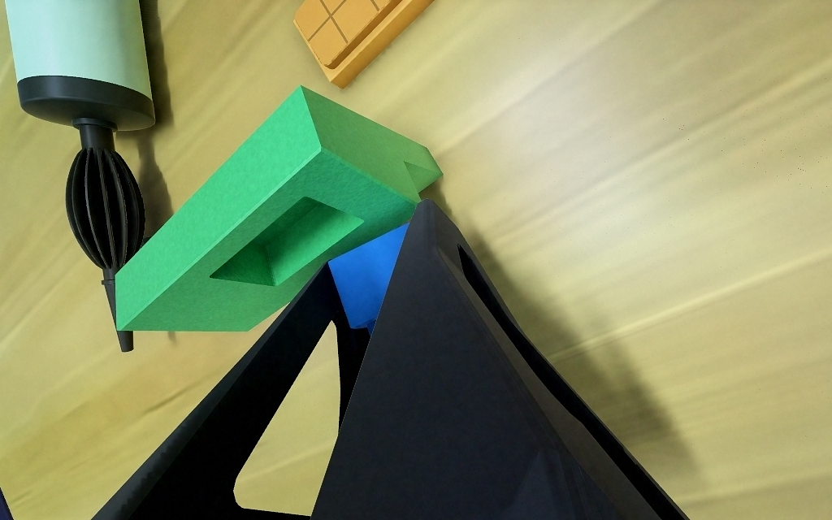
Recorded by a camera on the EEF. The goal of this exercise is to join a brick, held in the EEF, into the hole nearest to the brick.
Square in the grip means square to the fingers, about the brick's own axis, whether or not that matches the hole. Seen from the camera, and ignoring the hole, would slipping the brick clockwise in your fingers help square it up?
No
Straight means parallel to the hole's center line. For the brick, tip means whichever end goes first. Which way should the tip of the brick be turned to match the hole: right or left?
Right
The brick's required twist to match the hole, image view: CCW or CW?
CCW
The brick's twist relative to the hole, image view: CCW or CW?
CW
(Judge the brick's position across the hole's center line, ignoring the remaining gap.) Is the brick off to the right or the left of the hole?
It's off to the right.
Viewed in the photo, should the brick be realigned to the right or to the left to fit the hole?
Left
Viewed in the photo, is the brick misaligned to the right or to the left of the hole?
Right
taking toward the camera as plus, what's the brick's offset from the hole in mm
-7.6 mm
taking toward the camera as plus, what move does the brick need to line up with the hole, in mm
+7.6 mm
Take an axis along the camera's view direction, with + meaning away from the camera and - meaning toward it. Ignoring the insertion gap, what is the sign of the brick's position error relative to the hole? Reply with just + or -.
+
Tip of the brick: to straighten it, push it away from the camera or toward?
Away
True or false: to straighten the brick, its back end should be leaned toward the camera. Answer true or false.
true
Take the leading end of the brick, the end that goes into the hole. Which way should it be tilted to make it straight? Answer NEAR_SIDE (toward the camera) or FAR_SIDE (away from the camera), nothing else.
FAR_SIDE
